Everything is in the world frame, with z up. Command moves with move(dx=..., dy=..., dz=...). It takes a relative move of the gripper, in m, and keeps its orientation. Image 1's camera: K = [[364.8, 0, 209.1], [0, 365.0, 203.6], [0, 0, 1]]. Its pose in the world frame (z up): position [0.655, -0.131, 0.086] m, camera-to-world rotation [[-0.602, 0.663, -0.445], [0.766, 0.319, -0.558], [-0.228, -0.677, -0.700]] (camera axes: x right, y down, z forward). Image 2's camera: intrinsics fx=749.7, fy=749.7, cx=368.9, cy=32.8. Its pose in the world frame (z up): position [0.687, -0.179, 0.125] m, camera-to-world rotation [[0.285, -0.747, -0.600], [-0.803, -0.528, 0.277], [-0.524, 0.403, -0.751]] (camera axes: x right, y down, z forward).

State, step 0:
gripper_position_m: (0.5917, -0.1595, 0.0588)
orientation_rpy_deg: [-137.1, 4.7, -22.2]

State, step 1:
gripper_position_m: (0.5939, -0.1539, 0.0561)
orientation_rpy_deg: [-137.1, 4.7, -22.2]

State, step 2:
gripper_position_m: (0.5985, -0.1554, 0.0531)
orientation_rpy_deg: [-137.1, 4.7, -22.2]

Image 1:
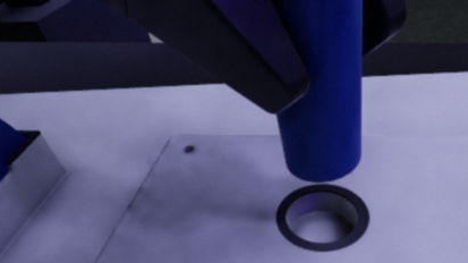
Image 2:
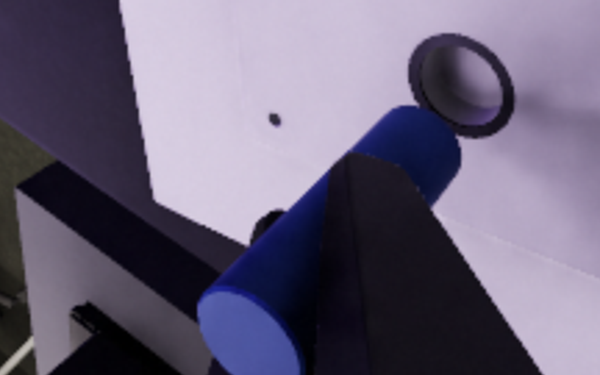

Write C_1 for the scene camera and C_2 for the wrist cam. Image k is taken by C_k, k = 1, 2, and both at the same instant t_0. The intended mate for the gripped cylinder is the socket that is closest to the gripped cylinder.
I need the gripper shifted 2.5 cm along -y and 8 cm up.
move(dx=0.0000, dy=-0.0250, dz=0.0800)
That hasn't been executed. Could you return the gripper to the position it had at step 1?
move(dx=-0.0046, dy=0.0015, dz=0.0030)
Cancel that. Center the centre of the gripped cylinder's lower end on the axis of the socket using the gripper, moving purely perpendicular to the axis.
move(dx=0.0035, dy=0.0012, dz=0.0000)
